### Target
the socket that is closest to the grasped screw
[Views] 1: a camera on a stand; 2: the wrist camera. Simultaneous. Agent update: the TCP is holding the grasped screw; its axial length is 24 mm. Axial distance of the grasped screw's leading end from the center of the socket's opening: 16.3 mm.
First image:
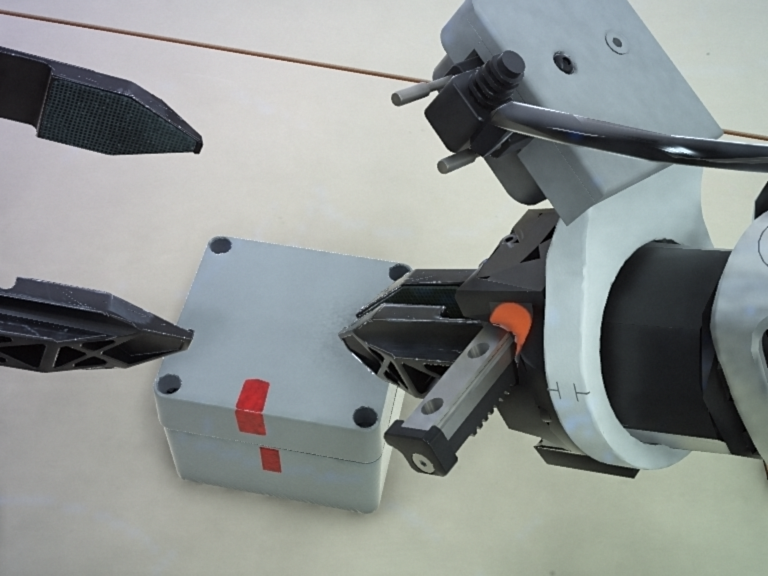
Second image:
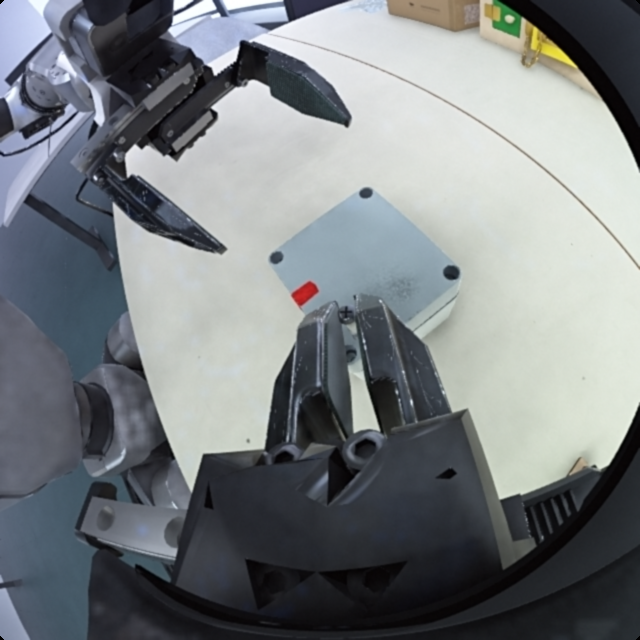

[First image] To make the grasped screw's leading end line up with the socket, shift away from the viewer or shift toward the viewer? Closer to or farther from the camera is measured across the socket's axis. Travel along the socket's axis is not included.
Toward

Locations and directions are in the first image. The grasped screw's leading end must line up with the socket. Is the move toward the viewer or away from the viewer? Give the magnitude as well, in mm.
7.5 mm toward

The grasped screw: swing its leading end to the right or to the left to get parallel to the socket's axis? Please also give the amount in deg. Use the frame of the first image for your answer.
Hard to tell from this view: somewhere between 26 deg left and 8 deg right. A closer look or another angle would help.

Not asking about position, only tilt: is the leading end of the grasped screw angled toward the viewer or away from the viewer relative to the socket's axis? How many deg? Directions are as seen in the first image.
Hard to tell from this view: somewhere between 7 deg toward and 27 deg away. I'd look again from closer, or from another side.

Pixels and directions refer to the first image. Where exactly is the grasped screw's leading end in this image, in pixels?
[374, 370]

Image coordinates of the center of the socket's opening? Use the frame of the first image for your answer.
[365, 416]

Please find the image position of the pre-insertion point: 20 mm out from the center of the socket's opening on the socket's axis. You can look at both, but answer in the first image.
[364, 382]

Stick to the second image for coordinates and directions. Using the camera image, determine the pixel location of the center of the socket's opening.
[347, 353]

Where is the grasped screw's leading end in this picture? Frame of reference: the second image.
[358, 336]

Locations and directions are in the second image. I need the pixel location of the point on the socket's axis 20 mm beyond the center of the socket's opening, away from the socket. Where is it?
[338, 343]

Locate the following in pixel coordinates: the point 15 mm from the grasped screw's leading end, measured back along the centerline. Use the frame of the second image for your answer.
[351, 322]

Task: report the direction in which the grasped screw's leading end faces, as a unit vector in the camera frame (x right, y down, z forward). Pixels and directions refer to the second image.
[0.28, 0.39, 0.87]

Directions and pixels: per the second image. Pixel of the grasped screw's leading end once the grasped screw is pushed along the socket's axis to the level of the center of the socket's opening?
[363, 345]

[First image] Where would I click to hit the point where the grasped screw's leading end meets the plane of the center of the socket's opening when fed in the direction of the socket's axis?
[374, 397]

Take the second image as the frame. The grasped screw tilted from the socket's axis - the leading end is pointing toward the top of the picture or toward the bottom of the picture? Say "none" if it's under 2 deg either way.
Down

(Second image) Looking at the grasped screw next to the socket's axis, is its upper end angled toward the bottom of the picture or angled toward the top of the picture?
Up
